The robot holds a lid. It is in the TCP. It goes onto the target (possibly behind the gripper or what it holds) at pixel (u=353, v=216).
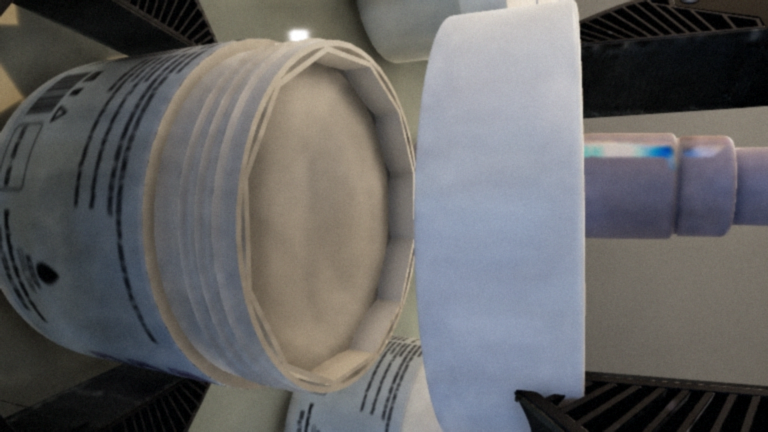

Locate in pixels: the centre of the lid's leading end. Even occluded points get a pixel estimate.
(466, 226)

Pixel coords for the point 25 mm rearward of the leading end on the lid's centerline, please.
(571, 226)

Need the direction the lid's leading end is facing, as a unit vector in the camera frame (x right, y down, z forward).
[-0.95, 0.01, 0.32]

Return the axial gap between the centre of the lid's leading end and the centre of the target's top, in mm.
32.3 mm

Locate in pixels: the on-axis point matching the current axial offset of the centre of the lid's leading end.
(465, 220)

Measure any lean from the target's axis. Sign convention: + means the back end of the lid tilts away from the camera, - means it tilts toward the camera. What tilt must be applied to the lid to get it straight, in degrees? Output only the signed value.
-7

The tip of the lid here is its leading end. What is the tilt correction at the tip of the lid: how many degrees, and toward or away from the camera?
7° away from the camera

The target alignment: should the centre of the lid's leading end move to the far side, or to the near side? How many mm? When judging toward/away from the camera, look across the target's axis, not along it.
Near side, 1.4 mm

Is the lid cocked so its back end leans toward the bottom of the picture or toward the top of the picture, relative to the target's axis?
Up

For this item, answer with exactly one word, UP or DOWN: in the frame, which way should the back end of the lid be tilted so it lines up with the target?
DOWN

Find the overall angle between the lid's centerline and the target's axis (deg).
8 deg
